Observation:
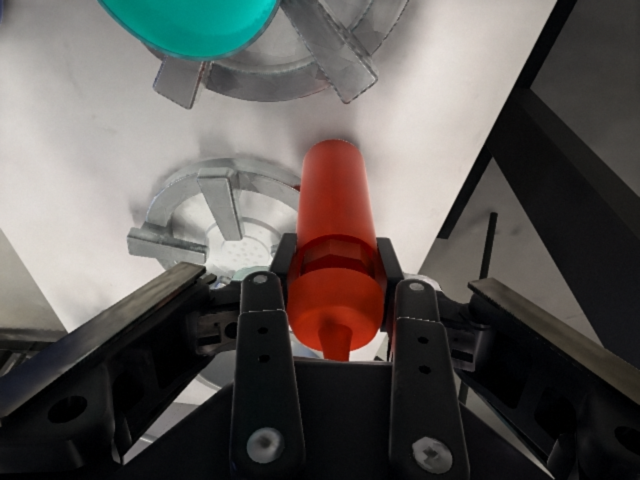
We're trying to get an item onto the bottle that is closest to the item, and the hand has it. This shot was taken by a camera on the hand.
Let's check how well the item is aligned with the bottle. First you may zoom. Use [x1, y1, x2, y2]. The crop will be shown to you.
[230, 190, 440, 400]
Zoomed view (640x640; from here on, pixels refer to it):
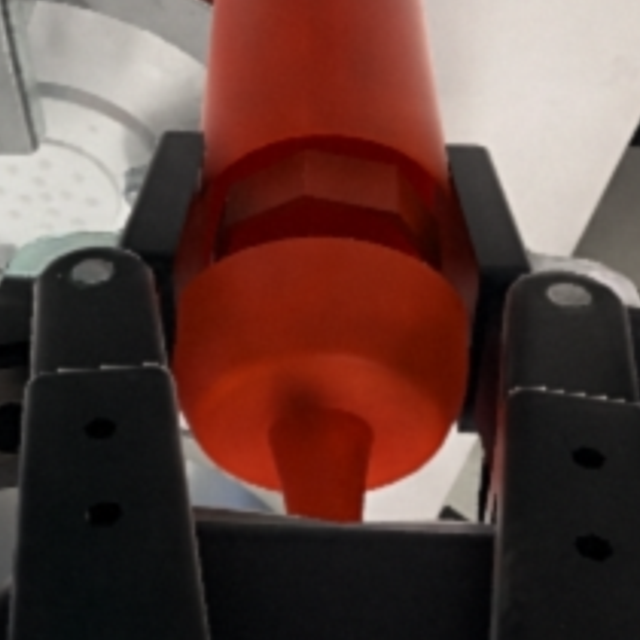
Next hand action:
It's lined up and straight, so slide it straight on.
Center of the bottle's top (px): (322, 276)
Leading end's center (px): (318, 338)
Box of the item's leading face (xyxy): [168, 234, 470, 423]
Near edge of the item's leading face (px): (321, 234)
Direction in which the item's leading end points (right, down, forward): [0.04, -0.68, 0.74]
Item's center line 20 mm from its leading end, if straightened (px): (313, 494)
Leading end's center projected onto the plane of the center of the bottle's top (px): (320, 268)
